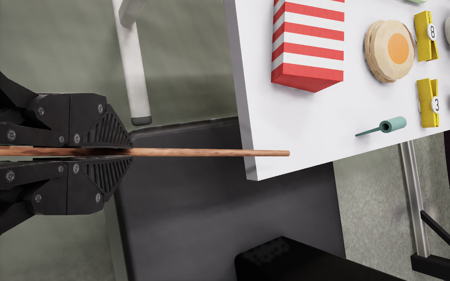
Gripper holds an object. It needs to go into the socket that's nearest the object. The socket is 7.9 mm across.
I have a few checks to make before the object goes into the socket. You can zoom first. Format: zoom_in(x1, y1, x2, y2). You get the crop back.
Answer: zoom_in(220, 70, 410, 260)
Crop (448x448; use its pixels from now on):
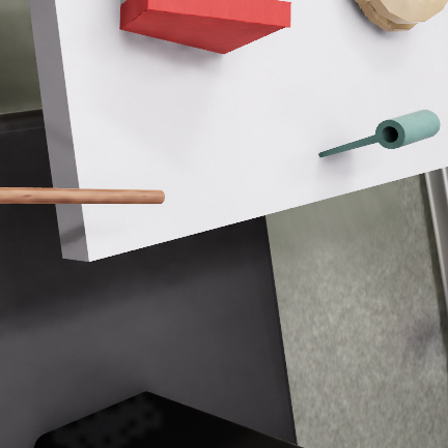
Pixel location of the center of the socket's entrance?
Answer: (389, 134)
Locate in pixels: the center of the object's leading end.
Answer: (162, 196)
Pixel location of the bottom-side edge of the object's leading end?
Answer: (162, 203)
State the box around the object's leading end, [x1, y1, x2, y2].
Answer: [158, 189, 165, 204]
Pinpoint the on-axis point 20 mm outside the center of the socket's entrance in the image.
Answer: (366, 141)
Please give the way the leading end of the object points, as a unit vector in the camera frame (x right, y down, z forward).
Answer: [0.96, 0.02, 0.27]
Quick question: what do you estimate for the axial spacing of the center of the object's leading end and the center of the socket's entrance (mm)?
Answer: 155.0
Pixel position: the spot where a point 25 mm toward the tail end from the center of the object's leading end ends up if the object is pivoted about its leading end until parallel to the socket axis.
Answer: (109, 212)
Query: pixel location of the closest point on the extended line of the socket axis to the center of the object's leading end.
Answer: (154, 205)
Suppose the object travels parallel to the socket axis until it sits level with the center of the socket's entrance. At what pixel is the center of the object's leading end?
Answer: (399, 126)
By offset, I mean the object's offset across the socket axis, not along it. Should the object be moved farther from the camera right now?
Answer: Yes
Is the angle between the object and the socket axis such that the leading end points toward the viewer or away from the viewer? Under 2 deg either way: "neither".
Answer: toward
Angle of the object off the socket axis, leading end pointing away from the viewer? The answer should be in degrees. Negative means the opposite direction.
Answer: -12
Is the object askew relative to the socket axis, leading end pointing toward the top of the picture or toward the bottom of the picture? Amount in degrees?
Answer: 15 deg down
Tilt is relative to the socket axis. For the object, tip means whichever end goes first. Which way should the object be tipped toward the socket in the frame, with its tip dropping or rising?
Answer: rising
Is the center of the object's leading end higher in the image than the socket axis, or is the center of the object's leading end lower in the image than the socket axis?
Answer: higher
